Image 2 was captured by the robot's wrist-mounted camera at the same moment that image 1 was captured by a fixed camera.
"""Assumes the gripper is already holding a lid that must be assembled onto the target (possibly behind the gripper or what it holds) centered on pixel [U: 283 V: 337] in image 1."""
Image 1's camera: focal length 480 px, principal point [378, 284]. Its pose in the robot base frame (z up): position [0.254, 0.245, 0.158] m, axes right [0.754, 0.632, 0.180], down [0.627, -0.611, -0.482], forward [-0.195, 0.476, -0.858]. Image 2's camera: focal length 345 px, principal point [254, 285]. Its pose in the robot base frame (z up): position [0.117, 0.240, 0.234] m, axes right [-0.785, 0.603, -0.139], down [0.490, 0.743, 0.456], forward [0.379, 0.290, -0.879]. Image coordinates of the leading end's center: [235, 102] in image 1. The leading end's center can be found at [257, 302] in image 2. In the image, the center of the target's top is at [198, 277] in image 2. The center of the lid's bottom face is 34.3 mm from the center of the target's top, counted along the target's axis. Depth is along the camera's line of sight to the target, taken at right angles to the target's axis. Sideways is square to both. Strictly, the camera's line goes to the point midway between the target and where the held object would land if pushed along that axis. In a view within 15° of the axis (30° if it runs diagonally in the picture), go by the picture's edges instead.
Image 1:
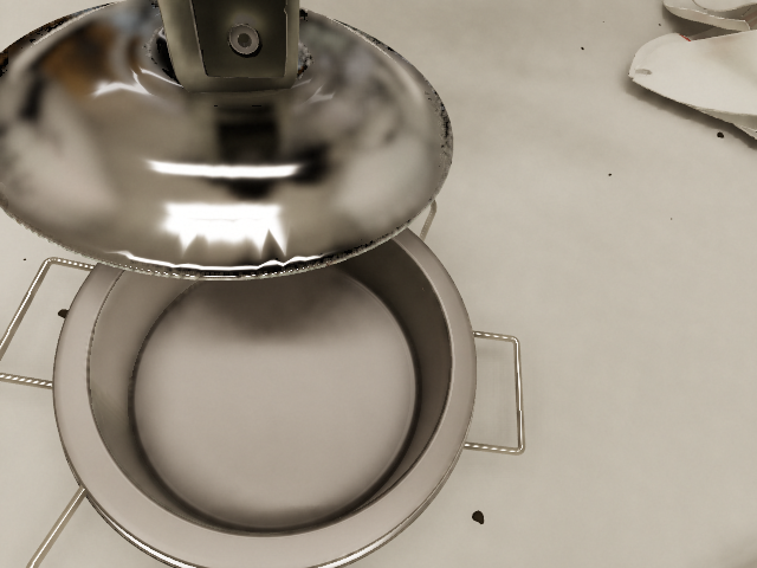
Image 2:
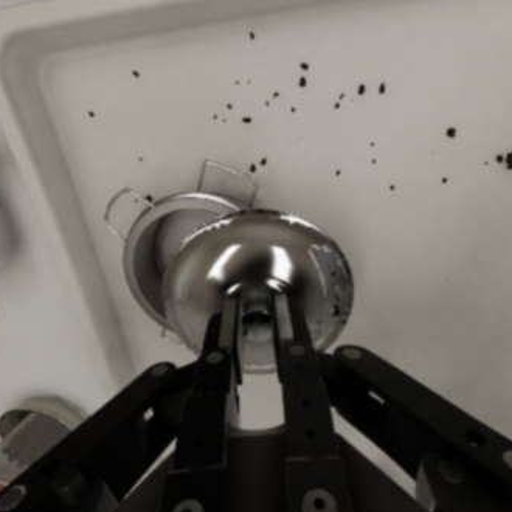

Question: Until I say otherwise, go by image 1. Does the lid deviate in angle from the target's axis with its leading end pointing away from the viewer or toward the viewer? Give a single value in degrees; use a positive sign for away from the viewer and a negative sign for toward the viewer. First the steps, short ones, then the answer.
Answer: If it were straight, the lid would be seen about 49° from end-on
It's seen about 57° from end-on
Its rear end leans 57 - 49 = 8° away from the viewer, so its leading end points toward the viewer
Answer: -8
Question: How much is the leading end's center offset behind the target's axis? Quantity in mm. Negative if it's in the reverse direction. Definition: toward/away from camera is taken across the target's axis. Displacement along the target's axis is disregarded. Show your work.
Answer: Image 1: leading end at [235, 102], target at [283, 337]
Image 2: leading end at [257, 302], target at [198, 277]
Let g be the gap along the axis, d the offset away from image 1's camera, and s the offset to the right in image 1
s ≈ -7.9 mm
In image 1 it looks 50.2 mm out along the axis: 0.38 g + 0.92 d + 0.08 s = 50.2
In image 2 it looks -5.4 mm out along the axis: 0.52 g - 0.42 d + 0.74 s = -5.4
Solving: g = 34.1 mm, d = 41.2 mm
Answer: 41.2
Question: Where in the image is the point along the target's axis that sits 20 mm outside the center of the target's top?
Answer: [284, 300]
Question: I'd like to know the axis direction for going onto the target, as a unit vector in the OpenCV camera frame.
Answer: [-0.18, 0.48, 0.86]
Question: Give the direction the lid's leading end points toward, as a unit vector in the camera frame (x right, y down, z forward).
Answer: [-0.17, 0.60, 0.78]
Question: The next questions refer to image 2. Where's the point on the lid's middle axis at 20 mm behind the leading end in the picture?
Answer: [258, 324]
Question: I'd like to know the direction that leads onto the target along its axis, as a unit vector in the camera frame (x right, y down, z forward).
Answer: [0.14, -0.46, 0.88]
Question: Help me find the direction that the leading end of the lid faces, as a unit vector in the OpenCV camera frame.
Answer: [0.00, -0.48, 0.88]
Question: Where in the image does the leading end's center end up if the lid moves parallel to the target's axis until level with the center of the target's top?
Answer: [265, 273]
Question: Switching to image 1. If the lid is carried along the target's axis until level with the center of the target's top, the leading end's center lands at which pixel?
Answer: [244, 202]
